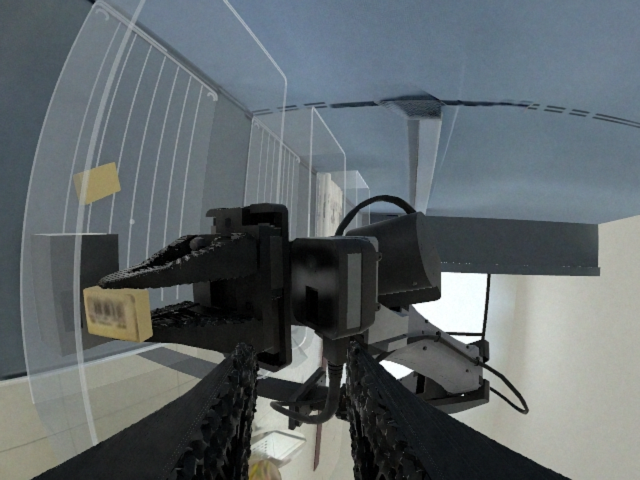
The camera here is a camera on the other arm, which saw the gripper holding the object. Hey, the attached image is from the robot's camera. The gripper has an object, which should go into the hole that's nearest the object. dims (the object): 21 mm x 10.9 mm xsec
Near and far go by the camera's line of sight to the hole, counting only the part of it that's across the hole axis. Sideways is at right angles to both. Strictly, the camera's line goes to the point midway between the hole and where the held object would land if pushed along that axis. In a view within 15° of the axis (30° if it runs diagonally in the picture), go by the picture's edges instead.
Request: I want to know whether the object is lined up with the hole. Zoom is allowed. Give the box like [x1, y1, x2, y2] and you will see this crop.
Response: [20, 200, 190, 370]
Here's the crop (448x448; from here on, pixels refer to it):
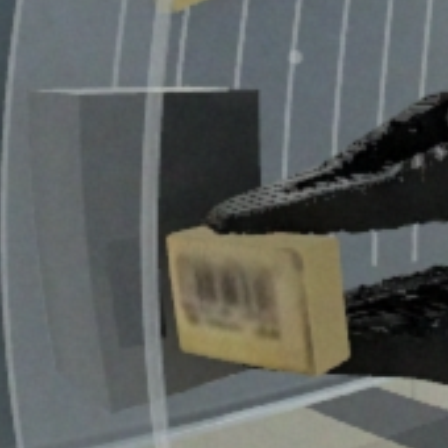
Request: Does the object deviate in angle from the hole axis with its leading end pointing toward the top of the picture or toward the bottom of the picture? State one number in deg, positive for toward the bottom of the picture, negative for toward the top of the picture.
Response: 8.9
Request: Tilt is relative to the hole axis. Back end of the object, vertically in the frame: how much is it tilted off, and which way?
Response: 8.9°, up
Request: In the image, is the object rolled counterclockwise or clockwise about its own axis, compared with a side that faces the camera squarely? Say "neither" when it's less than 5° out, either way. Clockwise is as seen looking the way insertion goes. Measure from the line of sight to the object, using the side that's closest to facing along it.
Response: counterclockwise
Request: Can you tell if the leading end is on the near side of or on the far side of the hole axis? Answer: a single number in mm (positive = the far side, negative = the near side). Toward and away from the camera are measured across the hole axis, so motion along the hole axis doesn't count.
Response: -8.0
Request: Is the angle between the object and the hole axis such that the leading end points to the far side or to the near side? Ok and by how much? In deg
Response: 12.6° to the near side
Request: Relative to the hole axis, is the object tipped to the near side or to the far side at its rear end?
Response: far side
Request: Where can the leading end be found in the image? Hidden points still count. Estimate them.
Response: (190, 287)
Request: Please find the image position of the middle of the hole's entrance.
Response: (136, 292)
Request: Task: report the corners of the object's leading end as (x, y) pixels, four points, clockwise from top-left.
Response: (163, 233), (203, 224), (216, 336), (179, 352)
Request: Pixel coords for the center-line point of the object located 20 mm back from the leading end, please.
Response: (272, 299)
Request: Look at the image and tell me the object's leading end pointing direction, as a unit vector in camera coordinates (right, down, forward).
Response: [-1.00, 0.00, 0.04]
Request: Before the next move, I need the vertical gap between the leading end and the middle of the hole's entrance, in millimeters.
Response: 33.7
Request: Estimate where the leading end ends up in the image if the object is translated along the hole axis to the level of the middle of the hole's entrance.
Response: (115, 256)
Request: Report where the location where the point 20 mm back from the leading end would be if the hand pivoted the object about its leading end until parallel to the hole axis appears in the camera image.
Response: (250, 310)
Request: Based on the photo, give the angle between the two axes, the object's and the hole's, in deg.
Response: 15.5
